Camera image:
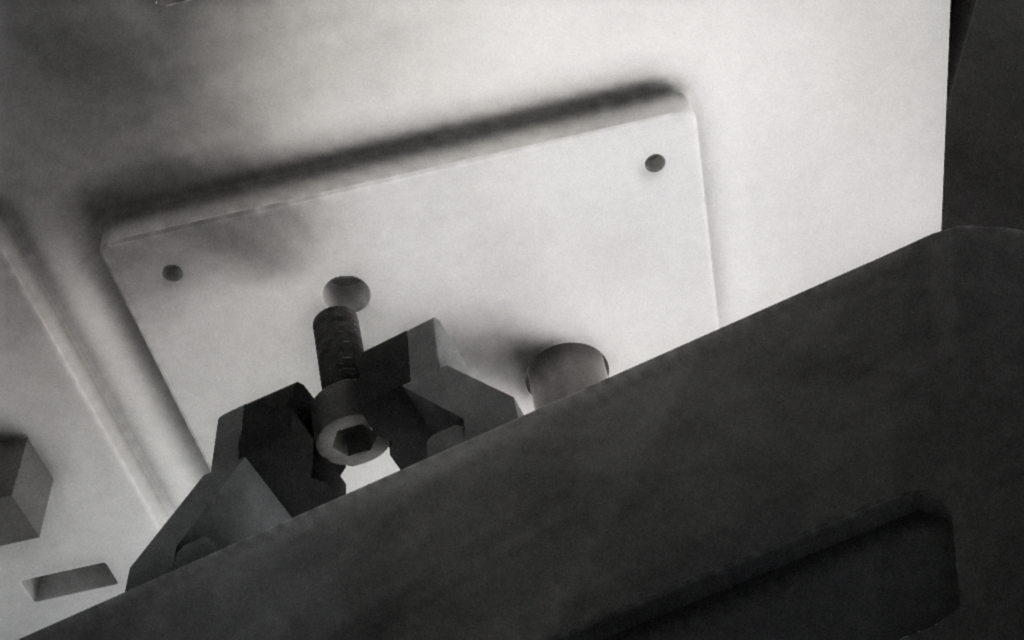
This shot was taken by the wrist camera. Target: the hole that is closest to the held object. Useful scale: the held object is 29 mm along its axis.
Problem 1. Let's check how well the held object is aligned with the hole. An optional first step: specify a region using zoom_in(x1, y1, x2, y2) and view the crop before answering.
zoom_in(190, 200, 460, 470)
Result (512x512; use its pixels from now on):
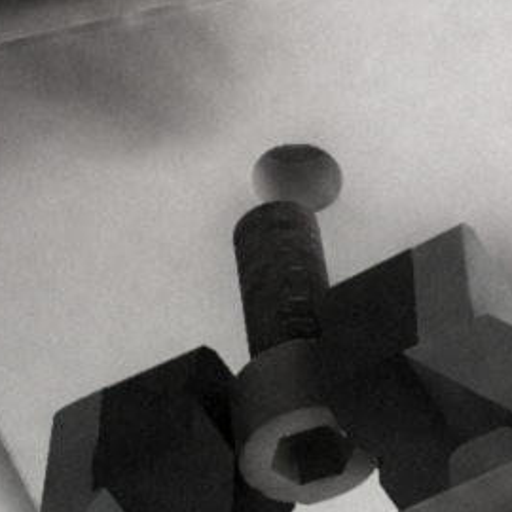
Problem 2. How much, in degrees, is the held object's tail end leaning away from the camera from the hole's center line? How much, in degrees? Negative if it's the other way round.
5.1
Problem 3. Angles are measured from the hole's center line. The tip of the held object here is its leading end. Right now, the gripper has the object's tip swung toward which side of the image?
Left
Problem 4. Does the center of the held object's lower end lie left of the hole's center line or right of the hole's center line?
left
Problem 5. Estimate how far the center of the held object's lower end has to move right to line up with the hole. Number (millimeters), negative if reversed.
2
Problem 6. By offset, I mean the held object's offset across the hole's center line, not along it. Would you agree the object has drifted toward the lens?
Yes
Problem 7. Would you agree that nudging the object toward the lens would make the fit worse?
Yes
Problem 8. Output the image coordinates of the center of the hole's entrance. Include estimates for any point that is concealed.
(296, 180)
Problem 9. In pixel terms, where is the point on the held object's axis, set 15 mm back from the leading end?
(294, 344)
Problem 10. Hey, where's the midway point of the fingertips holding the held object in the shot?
(303, 361)
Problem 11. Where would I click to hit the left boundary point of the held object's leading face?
(231, 234)
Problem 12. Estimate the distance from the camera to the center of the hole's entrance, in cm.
23.5 cm
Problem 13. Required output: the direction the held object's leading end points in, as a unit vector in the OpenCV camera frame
[-0.21, -0.68, 0.70]
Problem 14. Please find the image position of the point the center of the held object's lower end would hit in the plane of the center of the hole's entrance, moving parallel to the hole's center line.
(275, 150)
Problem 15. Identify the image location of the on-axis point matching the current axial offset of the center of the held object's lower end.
(297, 261)
